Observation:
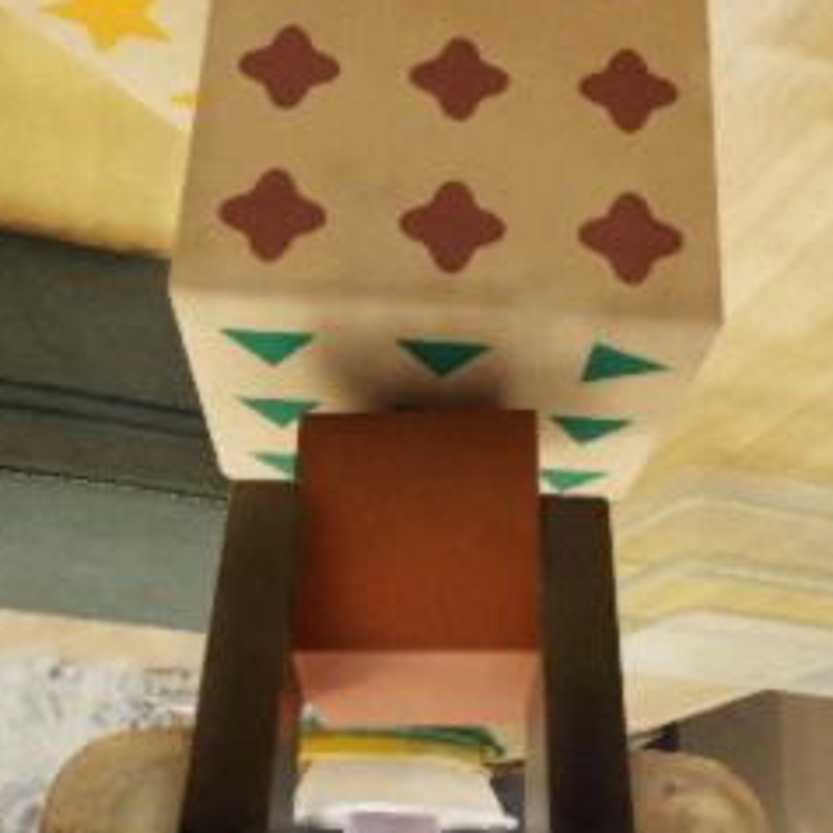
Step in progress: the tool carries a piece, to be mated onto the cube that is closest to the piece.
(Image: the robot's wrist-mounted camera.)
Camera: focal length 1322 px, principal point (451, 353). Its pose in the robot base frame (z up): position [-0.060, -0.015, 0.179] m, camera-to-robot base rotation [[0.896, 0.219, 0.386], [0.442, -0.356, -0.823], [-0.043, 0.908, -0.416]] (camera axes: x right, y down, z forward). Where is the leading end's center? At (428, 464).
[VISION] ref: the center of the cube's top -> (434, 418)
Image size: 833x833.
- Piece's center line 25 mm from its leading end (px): (420, 687)
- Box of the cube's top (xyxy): [164, 296, 726, 505]
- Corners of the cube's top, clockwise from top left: (164, 296), (726, 333), (625, 505), (220, 481)
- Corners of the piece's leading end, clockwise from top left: (298, 411), (537, 407), (541, 510), (335, 513)
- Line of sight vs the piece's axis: 64°
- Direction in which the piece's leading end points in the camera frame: [0.02, -0.86, 0.51]
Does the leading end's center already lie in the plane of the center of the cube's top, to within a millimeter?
No
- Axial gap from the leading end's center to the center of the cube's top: 6 mm
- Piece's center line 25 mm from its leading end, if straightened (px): (415, 693)
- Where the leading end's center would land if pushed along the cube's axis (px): (430, 413)
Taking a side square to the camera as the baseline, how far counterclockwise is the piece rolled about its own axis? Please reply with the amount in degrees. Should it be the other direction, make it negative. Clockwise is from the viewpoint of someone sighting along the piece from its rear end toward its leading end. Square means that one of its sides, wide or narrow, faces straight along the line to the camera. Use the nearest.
6
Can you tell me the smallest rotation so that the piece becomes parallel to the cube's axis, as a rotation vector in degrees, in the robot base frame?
[6, 2, 0]
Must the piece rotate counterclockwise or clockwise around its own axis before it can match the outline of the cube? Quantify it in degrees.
Clockwise, 8°
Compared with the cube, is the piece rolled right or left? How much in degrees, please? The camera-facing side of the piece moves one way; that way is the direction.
Left, 8°
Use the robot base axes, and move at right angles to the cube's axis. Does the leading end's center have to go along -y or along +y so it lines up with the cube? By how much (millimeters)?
-y, 1 mm
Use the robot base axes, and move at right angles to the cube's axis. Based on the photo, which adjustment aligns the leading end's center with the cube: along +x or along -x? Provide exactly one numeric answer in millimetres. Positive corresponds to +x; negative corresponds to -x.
1
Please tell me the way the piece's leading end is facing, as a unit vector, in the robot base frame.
[0.03, -0.11, -0.99]
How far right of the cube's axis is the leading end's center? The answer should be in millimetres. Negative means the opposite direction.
0
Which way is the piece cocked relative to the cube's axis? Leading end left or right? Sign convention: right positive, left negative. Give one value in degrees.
-1
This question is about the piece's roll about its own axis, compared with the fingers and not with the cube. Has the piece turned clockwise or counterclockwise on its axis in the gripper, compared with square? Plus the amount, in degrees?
Counterclockwise, 6°
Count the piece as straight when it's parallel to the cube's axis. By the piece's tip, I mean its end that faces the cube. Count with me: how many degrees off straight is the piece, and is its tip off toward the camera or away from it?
6 degrees, away from the camera.
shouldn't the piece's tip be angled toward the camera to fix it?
yes
